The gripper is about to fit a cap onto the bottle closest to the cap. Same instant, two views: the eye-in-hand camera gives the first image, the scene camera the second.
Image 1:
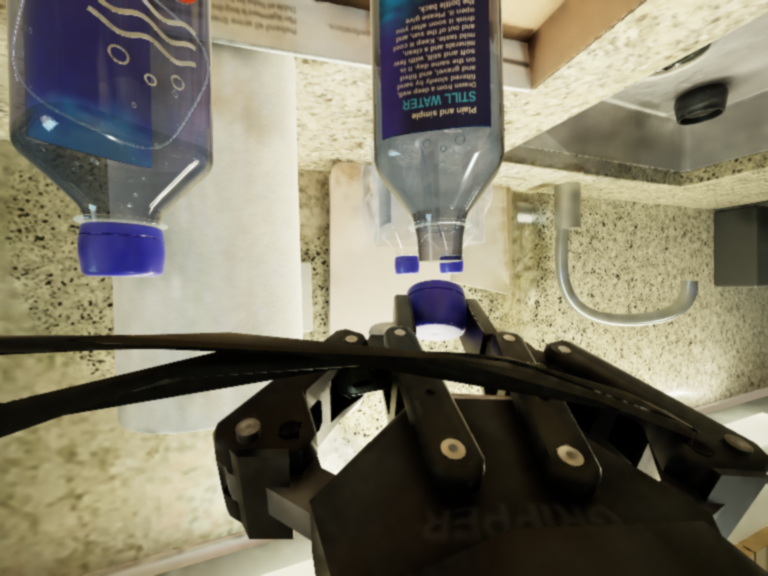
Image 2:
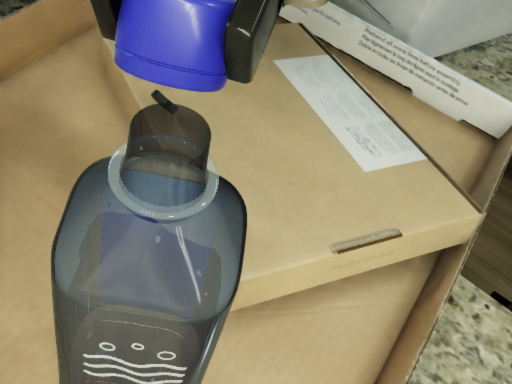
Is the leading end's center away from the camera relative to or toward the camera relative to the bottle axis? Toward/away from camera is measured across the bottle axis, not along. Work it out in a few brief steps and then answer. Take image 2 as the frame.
Image 2: leading end at [170, 74], bottle at [171, 130]
Image 1: leading end at [435, 292], bottle at [440, 261]
Let g be the gap along the axis, d the offset away from image 2's camera, and s the offset to the right in image 2
s ≈ -2.5 mm
In image 2 it looks 14.4 mm out along the axis: 0.71 g + 0.71 d + 0.01 s = 14.4
In image 1 it looks 15.8 mm out along the axis: 1.0 g - 0.05 d - 0.01 s = 15.8
Solving: g = 16.0 mm, d = 4.3 mm
Final answer: Away
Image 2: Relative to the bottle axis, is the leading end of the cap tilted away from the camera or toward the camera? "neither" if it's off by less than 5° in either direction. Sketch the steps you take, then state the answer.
If it were straight, the cap would be seen about 50° from end-on
It's seen about 78° from end-on
Its back end leans 78 - 50 = 28° away from the camera, so its leading end points toward the camera
Final answer: Toward
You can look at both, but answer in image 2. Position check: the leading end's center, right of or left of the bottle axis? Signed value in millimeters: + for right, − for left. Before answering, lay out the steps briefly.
Leading end at [170, 74], bottle at [171, 130]
Gap along the axis ≈ 16.0 mm
Pushed straight on, it lands at [163, 118]
Its miss has a component of 9.0 px left
Scale that way ≈ 3.63 px/mm
Offset = 9.0 / 3.63 = 2.5 mm
Final answer: -2.5
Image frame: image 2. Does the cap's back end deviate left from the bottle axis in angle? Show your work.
Leading end at [170, 74]
10 mm back along its center line: [178, 36]
If it were straight, that would be at [174, 43]
The difference has a component of 2.3 px right
At about 4.04 px/mm, that's 2.3 / 4.04 = 0.6 mm
Its back end leans asin(0.6 / 10) = 3° that way, so its leading end points left
Final answer: No
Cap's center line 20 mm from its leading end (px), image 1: [435, 329]
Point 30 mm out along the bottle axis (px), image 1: [441, 318]
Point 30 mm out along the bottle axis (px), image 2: [185, 42]
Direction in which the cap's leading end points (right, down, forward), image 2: [-0.25, 0.90, 0.35]
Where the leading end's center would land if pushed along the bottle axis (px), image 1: [434, 261]
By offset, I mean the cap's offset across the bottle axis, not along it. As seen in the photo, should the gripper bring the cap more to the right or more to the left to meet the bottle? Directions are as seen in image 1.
It should bring it more to the right.
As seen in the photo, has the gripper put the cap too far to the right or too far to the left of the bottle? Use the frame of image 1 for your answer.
It has put it too far to the left.
